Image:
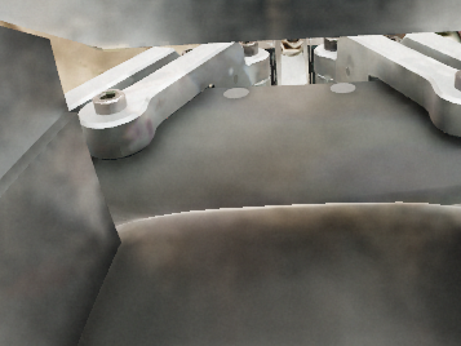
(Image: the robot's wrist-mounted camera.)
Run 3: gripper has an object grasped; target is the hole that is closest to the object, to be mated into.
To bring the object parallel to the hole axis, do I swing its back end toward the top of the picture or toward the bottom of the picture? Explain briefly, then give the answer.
Bottom at (290,39)
10 mm back along its center line: (292,36)
If it were straight, that would be at (296,30)
The difference has a component of 5.3 px toward the bottom of the picture
At about 2.33 px/mm, that's 5.3 / 2.33 = 2.3 mm
Its back end leans asin(2.3 / 10) = 13° that way, so its bottom points toward the top of the picture
Final answer: up

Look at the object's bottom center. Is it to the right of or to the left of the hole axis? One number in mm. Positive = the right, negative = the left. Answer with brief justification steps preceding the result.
Bottom at (290,39), hole at (289,59)
Gap along the axis ≈ 20.6 mm
Pushed straight in, it lands at (280,55)
Its miss has a component of 9.3 px to the left
Scale that way ≈ 2.1 px/mm
Offset = 9.3 / 2.1 = 4.4 mm
Final answer: -4.4

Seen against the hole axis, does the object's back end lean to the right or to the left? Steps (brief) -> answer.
Bottom at (290,39)
10 mm back along its center line: (292,36)
If it were straight, that would be at (296,30)
The difference has a component of 4.0 px to the left
At about 2.46 px/mm, that's 4.0 / 2.46 = 1.6 mm
Its back end leans asin(1.6 / 10) = 9° that way, so its bottom points to the right
Final answer: left

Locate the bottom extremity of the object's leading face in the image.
(290,57)

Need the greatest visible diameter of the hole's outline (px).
40 px

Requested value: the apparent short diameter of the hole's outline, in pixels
37 px

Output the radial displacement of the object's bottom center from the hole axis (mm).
4.7 mm
